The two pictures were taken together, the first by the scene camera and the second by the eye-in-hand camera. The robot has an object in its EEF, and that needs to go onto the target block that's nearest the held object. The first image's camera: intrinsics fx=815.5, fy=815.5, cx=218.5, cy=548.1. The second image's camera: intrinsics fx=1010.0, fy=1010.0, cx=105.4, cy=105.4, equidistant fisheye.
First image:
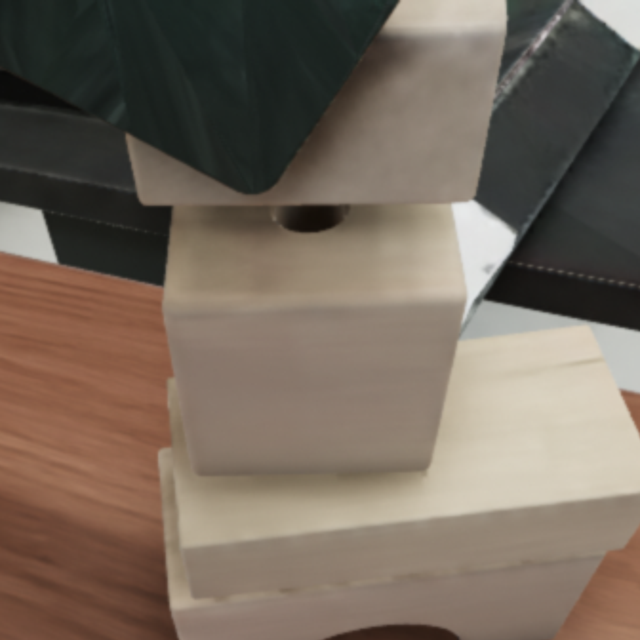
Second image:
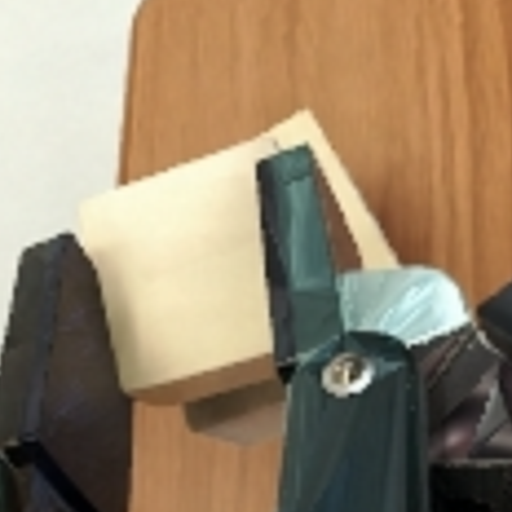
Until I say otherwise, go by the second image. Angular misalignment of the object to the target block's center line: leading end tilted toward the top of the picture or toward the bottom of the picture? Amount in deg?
0.0°

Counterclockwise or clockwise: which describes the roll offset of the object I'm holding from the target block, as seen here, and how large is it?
Clockwise, 4.3°.

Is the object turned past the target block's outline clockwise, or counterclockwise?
clockwise

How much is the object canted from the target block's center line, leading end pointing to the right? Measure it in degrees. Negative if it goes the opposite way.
-0.4
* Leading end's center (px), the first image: (312, 108)
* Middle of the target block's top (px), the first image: (309, 206)
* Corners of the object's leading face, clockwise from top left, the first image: (183, 30), (462, 20), (477, 207), (138, 209)
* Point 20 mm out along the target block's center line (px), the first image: (311, 5)
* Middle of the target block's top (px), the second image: (246, 309)
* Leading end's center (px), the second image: (226, 290)
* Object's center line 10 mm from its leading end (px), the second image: (204, 272)
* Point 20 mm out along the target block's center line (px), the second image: (203, 276)
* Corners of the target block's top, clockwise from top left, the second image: (136, 257), (302, 185), (368, 365), (186, 434)
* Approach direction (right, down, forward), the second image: [0.42, 0.40, 0.82]
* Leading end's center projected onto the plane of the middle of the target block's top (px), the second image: (249, 307)
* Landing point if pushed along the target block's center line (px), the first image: (311, 209)

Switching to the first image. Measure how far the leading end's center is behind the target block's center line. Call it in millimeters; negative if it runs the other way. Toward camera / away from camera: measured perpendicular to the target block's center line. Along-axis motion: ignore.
-0.5
